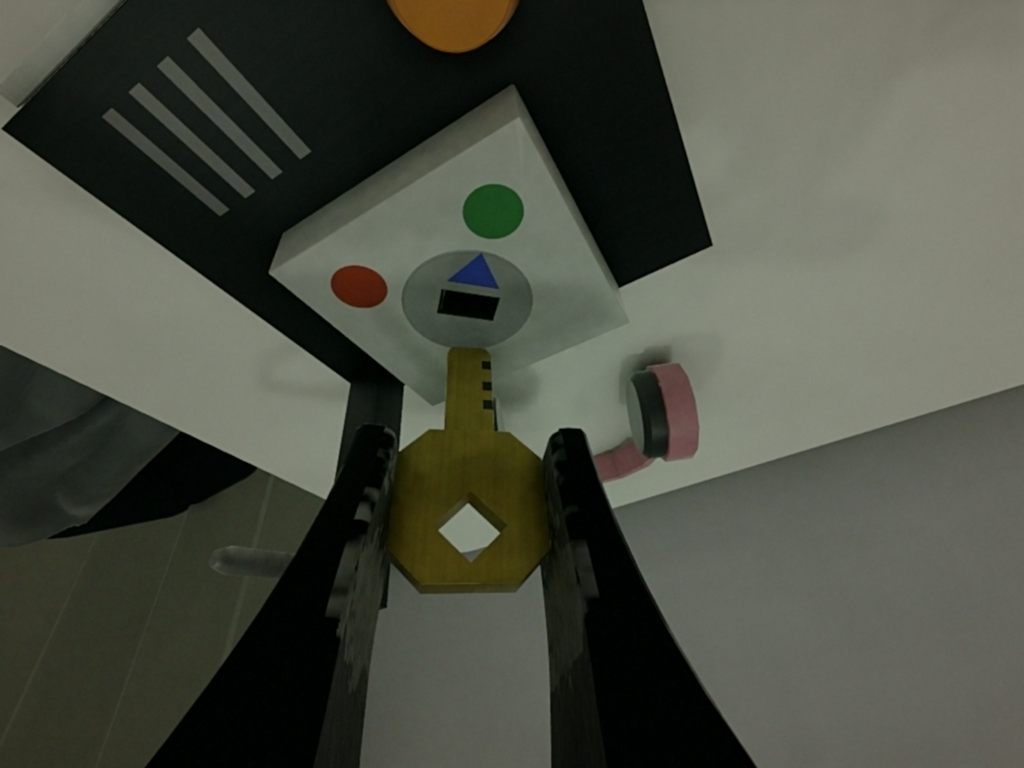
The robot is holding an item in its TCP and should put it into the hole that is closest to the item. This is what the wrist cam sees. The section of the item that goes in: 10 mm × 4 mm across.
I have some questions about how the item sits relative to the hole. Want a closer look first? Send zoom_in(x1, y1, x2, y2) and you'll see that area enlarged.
zoom_in(340, 270, 580, 510)
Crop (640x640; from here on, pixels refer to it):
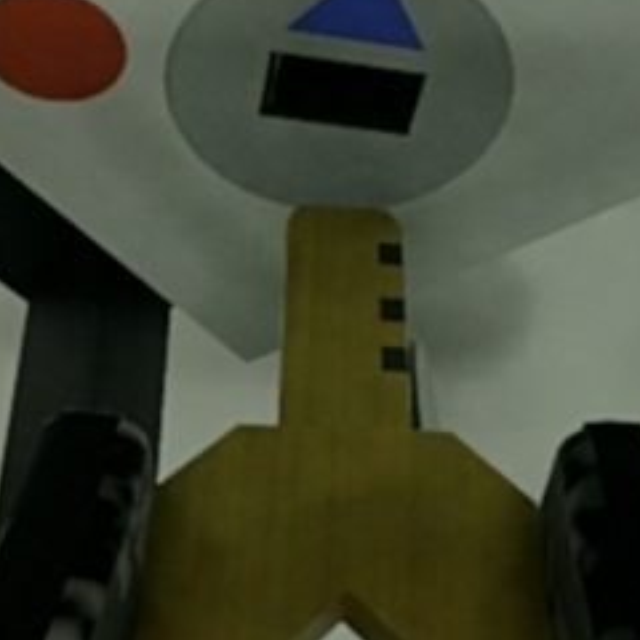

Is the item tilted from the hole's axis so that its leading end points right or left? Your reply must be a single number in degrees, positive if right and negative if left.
1
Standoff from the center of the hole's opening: 6.5 mm

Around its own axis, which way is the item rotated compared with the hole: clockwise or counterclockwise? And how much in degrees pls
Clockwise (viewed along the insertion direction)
Counterclockwise, 6°

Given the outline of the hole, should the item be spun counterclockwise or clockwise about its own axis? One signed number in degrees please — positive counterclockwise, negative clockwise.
-6
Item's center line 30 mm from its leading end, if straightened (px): (350, 512)

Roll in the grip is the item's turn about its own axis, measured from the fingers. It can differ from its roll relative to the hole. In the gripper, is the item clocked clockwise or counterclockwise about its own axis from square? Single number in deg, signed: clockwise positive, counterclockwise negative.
3
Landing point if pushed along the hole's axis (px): (340, 160)
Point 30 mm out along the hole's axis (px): (350, 376)

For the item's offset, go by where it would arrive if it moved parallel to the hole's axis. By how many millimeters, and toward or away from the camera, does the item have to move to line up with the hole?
7.9 mm toward the camera.

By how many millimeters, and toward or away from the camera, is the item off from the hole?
7.9 mm away from the camera.
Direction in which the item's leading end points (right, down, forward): [-0.06, -0.77, 0.63]
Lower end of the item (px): (342, 213)
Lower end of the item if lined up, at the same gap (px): (343, 147)
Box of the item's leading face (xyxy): [289, 198, 395, 227]
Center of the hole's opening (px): (341, 94)
